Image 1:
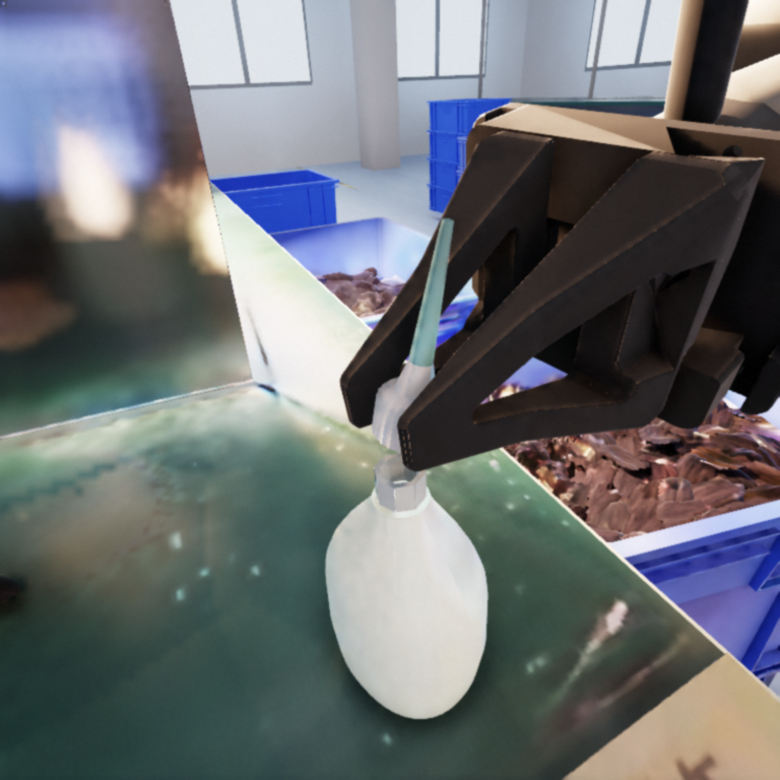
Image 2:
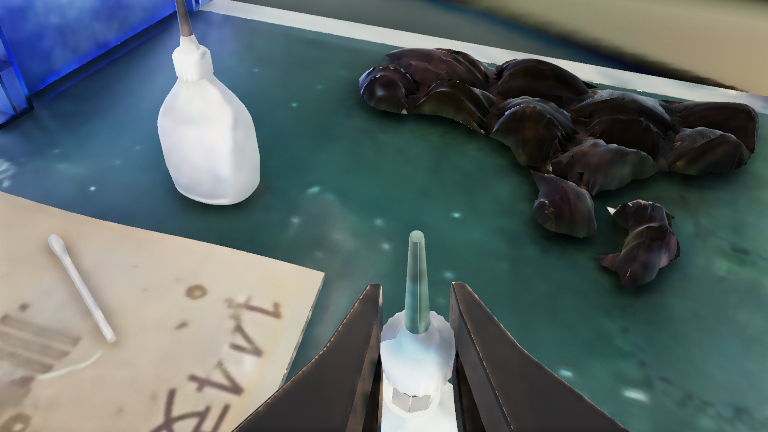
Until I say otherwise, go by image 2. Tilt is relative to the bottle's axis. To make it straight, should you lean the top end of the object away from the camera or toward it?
away

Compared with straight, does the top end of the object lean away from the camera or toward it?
toward

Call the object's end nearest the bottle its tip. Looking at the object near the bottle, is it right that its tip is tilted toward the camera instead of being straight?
No

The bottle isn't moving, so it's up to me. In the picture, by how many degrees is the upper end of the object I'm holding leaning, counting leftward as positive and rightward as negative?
4°

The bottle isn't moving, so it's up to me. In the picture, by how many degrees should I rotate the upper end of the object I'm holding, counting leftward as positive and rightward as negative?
-4°

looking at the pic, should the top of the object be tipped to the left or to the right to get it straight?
right

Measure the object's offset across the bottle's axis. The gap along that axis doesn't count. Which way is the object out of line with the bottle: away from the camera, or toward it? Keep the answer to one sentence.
It is out of line toward the camera.
